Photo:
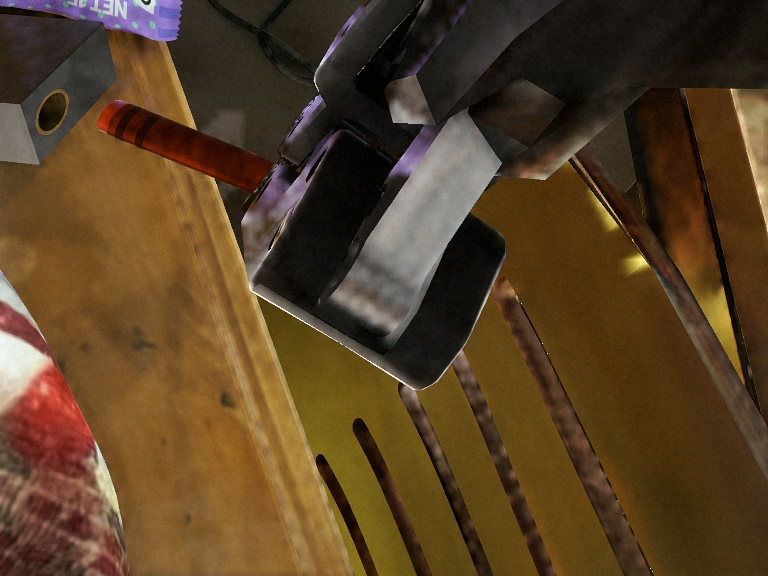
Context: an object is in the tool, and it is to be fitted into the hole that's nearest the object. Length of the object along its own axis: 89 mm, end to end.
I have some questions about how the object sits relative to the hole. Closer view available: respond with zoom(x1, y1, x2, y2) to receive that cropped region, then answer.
zoom(0, 0, 280, 280)
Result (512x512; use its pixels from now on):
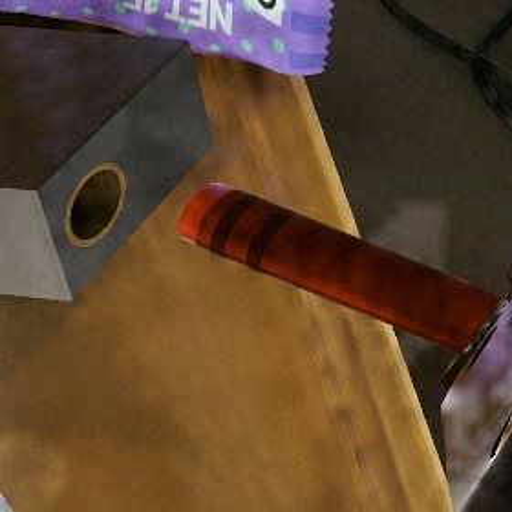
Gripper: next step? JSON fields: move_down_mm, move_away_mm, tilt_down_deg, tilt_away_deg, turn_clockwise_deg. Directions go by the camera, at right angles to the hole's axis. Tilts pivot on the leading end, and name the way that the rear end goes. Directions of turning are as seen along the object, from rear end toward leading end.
{"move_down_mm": 0.6, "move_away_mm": -5.5, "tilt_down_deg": -16, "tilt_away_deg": -4, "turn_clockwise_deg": 0}
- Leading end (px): (197, 209)
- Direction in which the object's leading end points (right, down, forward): [-0.92, -0.38, 0.09]
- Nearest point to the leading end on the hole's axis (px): (176, 212)
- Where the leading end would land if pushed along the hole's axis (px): (119, 202)
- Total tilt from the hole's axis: 16°
